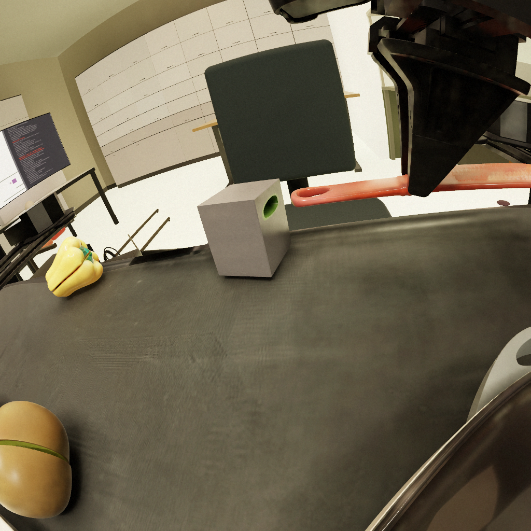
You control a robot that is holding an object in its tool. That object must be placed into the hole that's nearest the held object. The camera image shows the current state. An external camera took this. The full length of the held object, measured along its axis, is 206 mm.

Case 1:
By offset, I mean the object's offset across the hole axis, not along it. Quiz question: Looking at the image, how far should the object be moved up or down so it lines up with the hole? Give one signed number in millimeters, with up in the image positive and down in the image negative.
-3.5 mm
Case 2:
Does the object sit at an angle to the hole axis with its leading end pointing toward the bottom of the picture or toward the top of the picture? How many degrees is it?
Down, 5°
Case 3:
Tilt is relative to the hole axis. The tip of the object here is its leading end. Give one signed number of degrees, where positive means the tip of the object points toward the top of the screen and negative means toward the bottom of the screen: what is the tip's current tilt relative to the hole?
-5
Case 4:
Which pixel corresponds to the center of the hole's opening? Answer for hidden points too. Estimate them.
(271, 205)
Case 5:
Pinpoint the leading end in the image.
(291, 198)
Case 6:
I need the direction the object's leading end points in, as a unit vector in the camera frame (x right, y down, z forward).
[-0.91, 0.08, 0.41]
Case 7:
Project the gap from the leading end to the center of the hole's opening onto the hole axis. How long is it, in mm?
14.6 mm
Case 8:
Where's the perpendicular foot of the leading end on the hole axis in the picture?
(293, 204)
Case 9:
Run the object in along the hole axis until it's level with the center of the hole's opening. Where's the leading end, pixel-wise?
(269, 200)
